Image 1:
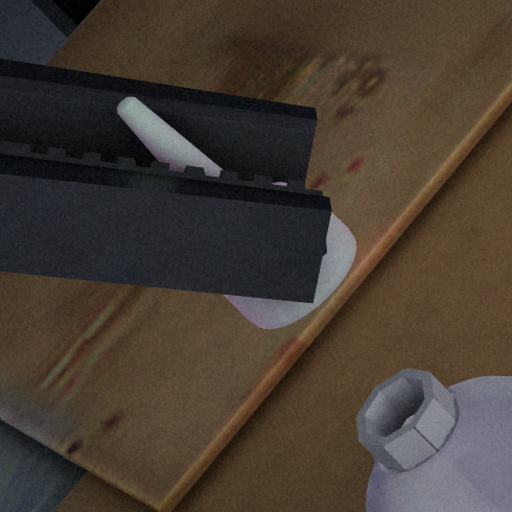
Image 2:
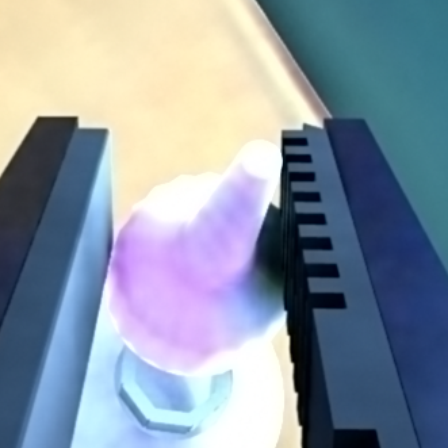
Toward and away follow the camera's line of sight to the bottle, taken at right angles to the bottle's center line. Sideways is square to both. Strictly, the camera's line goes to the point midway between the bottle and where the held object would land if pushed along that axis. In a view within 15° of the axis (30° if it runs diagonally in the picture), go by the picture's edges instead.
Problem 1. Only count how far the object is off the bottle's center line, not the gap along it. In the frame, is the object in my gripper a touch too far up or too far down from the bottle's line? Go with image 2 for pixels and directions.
up
